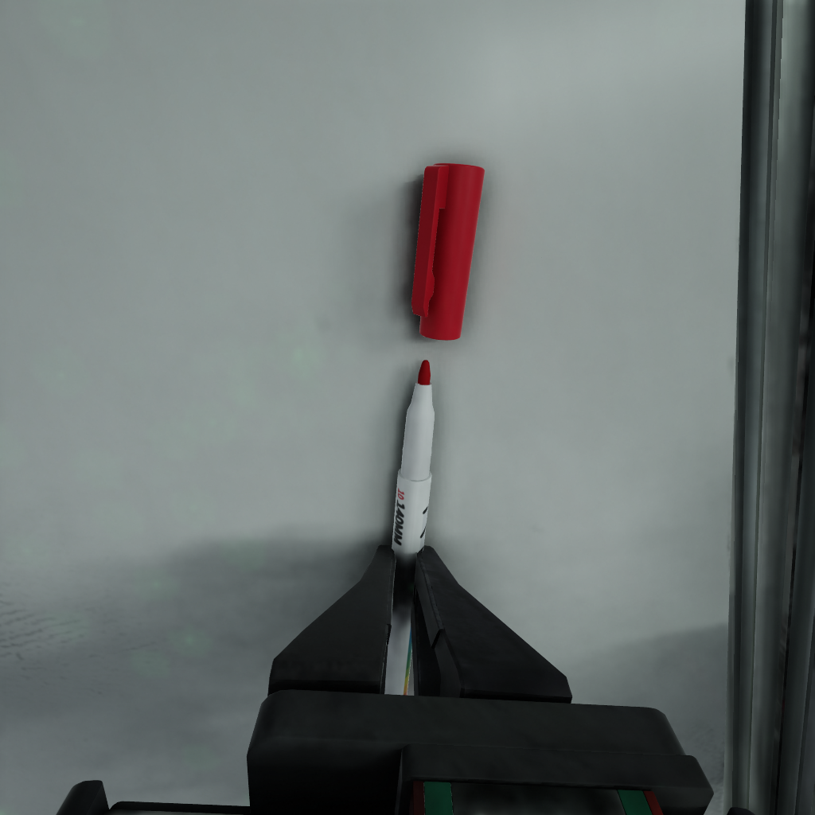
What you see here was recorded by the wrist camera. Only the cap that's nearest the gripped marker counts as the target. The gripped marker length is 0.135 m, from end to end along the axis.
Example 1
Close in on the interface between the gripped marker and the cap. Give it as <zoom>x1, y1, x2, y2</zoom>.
<zoom>340, 290, 520, 470</zoom>
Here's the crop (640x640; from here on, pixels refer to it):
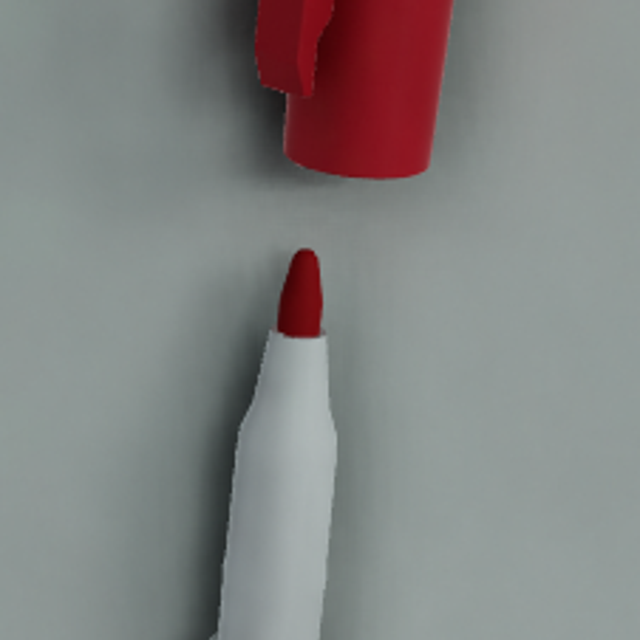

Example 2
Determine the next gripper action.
Move the gripped marker 3.0 mm to the right. Then guide it straight in.

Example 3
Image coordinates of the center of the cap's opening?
(356, 160)

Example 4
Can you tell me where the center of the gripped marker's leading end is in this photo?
(306, 248)

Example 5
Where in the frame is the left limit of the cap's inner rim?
(292, 154)

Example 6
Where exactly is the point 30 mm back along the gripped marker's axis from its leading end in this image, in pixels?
(272, 595)

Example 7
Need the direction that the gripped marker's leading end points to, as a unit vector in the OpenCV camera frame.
[0.08, -0.93, -0.37]

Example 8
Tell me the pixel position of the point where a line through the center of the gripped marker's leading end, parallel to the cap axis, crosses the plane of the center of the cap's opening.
(316, 151)

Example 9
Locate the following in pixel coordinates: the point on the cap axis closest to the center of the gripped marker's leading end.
(345, 258)

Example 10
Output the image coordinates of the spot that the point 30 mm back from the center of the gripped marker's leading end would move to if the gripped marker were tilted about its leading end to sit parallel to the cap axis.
(271, 592)
